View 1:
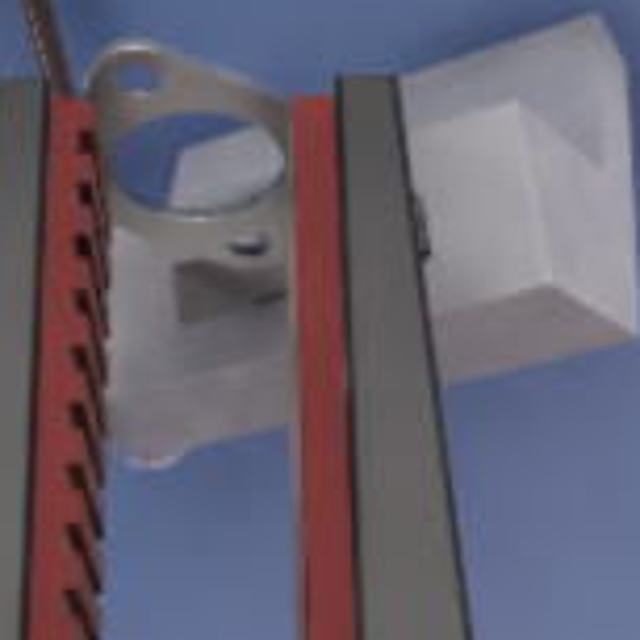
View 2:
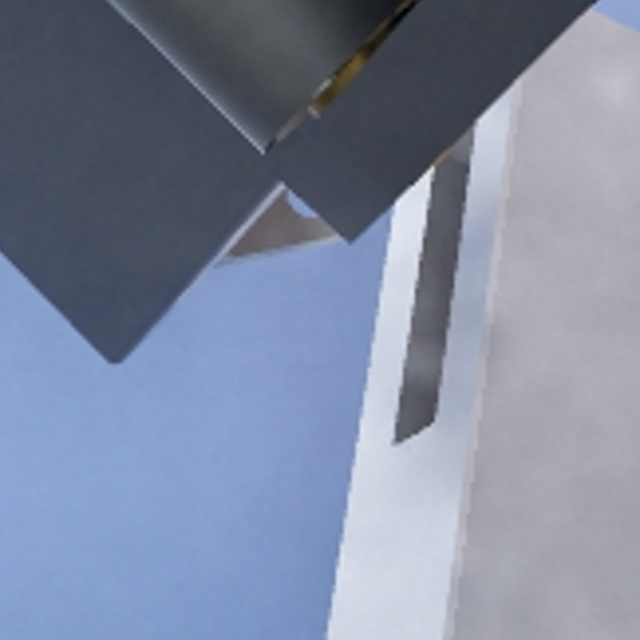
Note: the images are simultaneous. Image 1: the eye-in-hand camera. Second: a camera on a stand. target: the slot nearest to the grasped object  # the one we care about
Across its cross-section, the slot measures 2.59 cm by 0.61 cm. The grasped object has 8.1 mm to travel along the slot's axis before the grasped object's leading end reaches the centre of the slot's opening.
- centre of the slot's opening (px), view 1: [296, 261]
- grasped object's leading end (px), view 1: [265, 262]
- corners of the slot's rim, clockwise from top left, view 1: [171, 265], [421, 191], [433, 256], [178, 327]
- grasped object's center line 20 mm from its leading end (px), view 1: [173, 126]
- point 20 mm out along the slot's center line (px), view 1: [183, 208]
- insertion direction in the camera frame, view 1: [0.49, 0.26, 0.83]
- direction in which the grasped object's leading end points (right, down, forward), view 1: [0.38, 0.57, 0.73]
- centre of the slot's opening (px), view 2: [435, 277]
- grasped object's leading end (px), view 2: [357, 217]
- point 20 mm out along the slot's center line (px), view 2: [197, 176]
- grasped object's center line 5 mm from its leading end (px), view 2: [292, 193]
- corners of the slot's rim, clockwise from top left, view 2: [436, 147], [477, 115], [435, 422], [391, 449]
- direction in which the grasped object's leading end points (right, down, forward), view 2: [0.93, 0.34, -0.09]
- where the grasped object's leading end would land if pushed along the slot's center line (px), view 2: [452, 257]
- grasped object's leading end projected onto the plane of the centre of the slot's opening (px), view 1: [307, 281]
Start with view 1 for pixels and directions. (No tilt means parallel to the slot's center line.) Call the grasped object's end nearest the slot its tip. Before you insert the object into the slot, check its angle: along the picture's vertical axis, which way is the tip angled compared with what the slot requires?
Down
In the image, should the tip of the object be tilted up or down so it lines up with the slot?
up
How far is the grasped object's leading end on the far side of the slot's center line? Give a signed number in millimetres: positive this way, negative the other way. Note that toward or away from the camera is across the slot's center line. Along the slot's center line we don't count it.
-1.9
